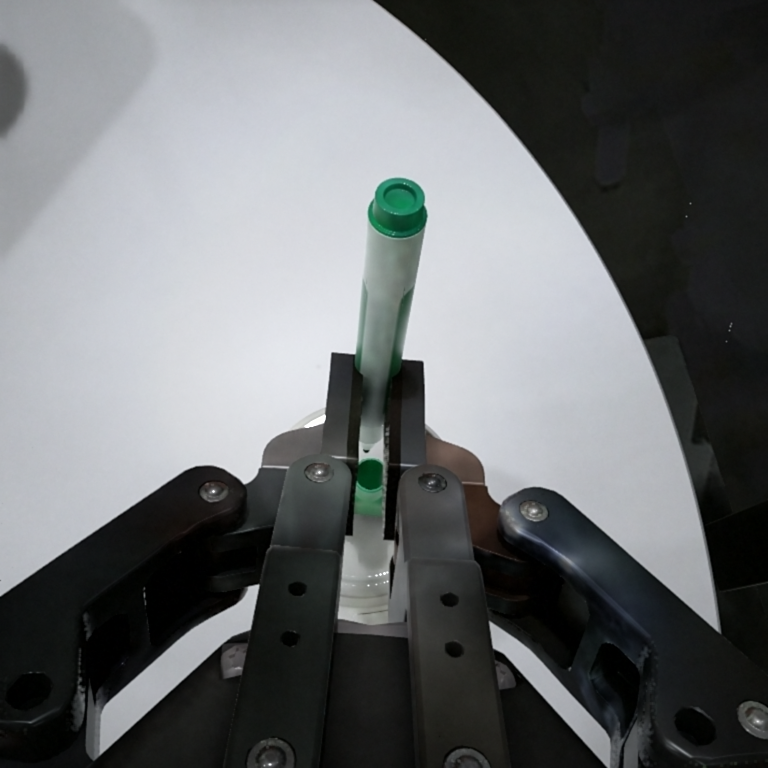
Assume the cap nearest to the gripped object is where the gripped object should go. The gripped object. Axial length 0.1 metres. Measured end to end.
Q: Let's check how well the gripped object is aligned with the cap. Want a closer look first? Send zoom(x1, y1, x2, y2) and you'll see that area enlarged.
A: zoom(320, 390, 460, 530)
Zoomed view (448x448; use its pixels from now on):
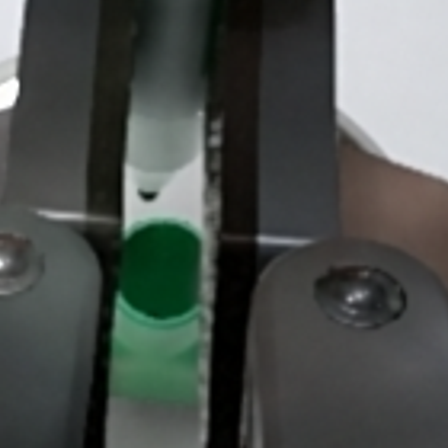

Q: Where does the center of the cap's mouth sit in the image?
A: x=162, y=270

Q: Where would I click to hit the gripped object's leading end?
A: x=146, y=202

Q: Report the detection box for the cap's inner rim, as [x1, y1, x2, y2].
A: [112, 221, 212, 320]

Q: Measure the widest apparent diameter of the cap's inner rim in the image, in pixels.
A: 100 px

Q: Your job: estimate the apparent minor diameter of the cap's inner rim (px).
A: 97 px

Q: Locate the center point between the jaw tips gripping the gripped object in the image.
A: x=173, y=4

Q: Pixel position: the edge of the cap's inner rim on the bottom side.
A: x=162, y=320

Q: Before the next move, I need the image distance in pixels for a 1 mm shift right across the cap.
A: 10.6

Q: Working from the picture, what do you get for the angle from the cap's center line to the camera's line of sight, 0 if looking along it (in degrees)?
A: 12.3 degrees

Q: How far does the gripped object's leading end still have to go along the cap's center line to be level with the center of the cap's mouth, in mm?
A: Unclear from nearly end-on: probably 13 to 40 mm. A look from the side would help.

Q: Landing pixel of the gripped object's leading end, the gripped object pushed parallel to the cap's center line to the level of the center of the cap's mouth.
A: x=137, y=270

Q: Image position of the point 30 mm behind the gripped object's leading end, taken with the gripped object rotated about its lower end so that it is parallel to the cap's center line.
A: x=159, y=107

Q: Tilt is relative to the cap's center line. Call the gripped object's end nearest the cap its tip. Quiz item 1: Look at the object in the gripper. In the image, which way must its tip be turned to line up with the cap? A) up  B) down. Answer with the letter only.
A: A

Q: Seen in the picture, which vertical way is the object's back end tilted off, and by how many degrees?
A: Up, 12.0°

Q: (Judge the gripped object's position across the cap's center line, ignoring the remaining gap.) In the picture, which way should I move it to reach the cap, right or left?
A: right

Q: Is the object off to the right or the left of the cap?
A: It's off to the left.

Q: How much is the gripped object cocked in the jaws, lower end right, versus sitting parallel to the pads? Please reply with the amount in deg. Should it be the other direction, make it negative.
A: 0.0

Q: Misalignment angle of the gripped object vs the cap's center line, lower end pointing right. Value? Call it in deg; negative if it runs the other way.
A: -1.5
